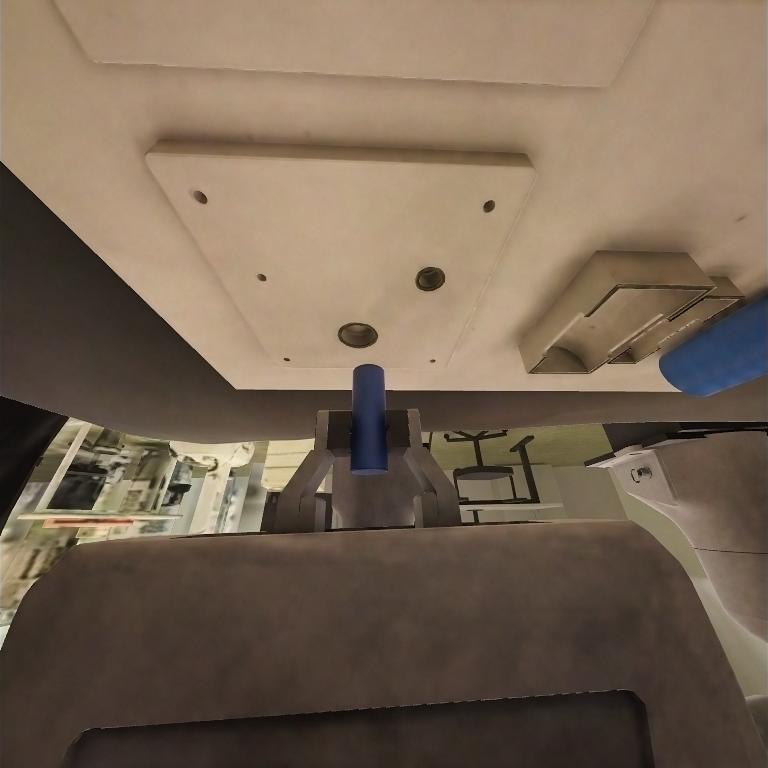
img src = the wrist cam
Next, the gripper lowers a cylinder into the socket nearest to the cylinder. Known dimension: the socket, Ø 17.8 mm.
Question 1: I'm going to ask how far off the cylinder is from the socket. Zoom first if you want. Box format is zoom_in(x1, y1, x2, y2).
zoom_in(290, 260, 540, 510)
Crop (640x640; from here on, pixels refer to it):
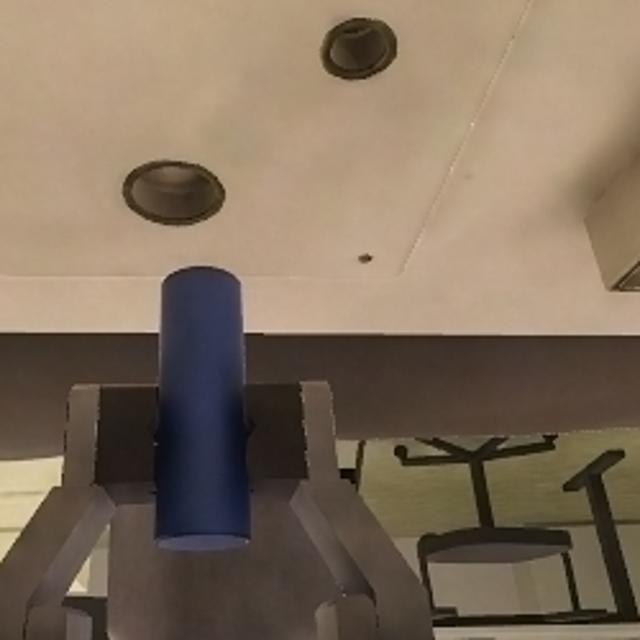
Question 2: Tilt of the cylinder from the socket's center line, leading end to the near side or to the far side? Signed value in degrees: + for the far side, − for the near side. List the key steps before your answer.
Leading end at (201, 285)
30 mm back along its center line: (202, 431)
If it were straight, that would be at (198, 431)
The difference has a component of 0.0 px to the far side
At about 1.82 px/mm, that's 0.0 / 1.82 = 0.0 mm
Its tail end leans asin(0.0 / 30) = 0° that way
=> 0
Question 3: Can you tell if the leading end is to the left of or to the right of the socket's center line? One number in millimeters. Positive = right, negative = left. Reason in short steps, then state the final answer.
Leading end at (201, 285), socket at (174, 195)
Gap along the axis ≈ 21.0 mm
Pushed straight in, it lands at (202, 201)
Its miss has a component of 28.5 px right
Scale that way ≈ 4.73 px/mm
Offset = 28.5 / 4.73 = 6.0 mm
=> 6.0
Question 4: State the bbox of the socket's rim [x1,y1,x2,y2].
[131, 167, 216, 221]
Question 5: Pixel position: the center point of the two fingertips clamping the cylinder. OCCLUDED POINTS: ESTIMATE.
(201, 387)
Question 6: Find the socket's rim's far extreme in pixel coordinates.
(174, 221)
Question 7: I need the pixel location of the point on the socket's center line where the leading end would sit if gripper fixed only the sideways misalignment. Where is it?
(170, 281)
